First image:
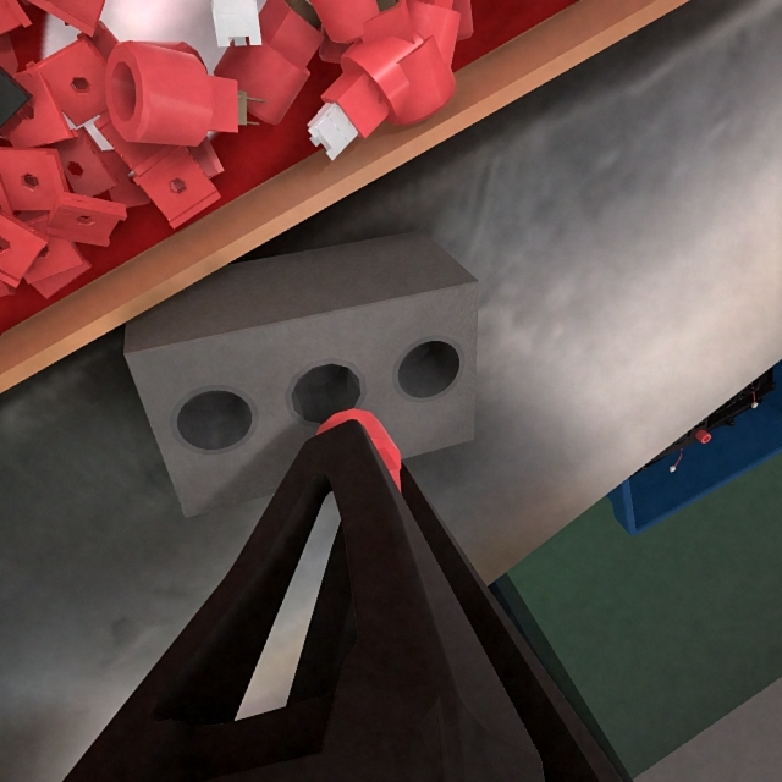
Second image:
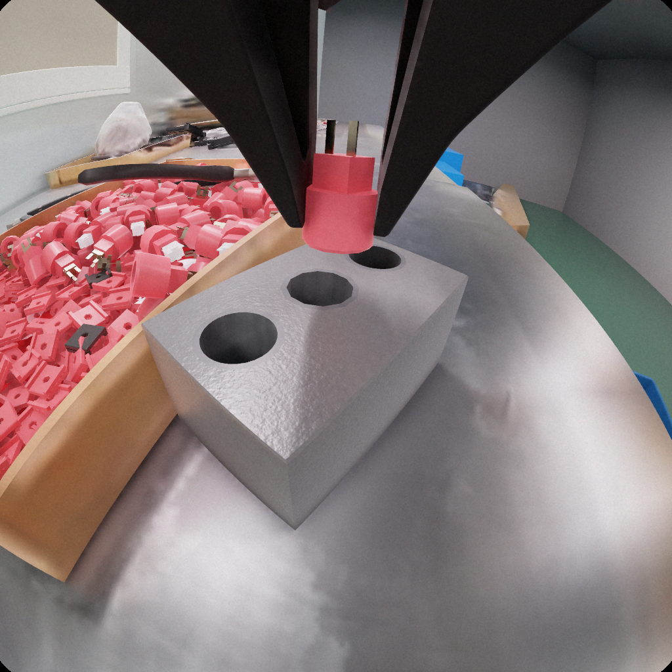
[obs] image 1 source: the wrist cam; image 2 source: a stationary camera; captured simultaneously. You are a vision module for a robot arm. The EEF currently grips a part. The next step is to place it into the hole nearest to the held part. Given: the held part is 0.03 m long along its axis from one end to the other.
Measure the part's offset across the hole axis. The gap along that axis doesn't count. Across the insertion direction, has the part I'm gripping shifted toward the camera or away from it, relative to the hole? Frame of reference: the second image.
It has shifted toward the camera.
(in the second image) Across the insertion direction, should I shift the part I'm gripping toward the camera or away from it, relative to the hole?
I should shift it away from the camera.
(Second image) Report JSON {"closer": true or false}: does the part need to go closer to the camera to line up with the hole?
{"closer": false}
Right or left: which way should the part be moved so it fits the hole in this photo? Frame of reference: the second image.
left
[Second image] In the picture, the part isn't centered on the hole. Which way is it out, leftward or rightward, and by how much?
Rightward, 4 mm
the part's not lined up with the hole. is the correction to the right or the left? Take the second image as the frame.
to the left
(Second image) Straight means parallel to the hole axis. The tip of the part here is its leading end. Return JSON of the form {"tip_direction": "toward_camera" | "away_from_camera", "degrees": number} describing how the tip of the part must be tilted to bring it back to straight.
{"tip_direction": "away_from_camera", "degrees": 5}
